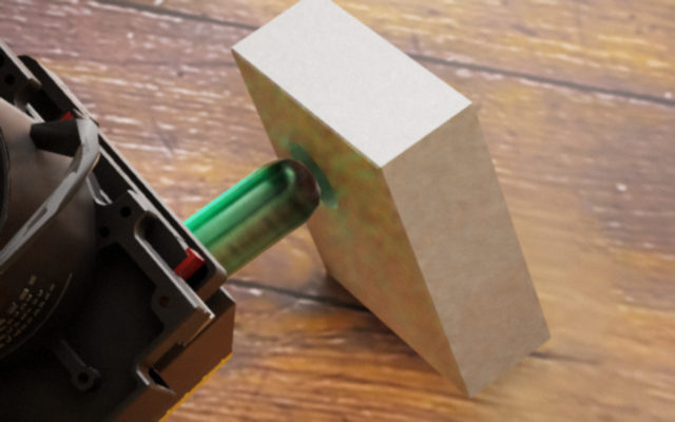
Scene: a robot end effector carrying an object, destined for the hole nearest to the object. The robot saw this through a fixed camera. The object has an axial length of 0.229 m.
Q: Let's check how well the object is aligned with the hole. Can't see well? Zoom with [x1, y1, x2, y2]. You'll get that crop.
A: [220, 110, 400, 290]
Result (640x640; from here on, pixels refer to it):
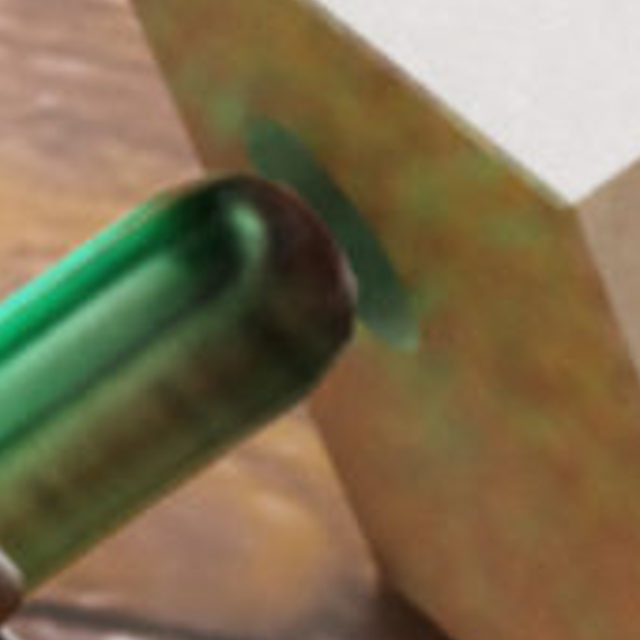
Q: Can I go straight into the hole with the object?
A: Yes. It's lined up and straight, so slide it straight in.
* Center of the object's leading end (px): x=318, y=233
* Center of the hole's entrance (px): x=330, y=233
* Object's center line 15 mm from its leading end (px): x=156, y=350
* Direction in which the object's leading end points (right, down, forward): [0.78, -0.57, 0.26]
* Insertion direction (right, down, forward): [0.79, -0.56, 0.24]
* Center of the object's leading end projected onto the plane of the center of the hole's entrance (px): x=325, y=229
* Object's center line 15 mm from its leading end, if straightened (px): x=153, y=348
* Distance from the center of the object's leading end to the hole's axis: 0.7 mm
